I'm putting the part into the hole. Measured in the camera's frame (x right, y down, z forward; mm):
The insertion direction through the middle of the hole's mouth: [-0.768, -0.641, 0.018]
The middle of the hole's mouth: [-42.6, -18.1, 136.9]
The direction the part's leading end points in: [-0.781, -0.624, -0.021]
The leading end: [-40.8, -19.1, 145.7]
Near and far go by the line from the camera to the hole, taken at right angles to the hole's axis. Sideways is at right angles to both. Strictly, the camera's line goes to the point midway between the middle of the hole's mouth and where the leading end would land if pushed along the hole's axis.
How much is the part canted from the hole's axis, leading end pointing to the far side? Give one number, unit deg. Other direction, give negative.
-2

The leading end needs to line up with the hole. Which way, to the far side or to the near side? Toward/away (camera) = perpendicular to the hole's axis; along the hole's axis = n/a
Near side

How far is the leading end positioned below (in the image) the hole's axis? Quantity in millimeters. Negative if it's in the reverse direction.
-2.6

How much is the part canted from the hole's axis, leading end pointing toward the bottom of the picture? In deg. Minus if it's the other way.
+1
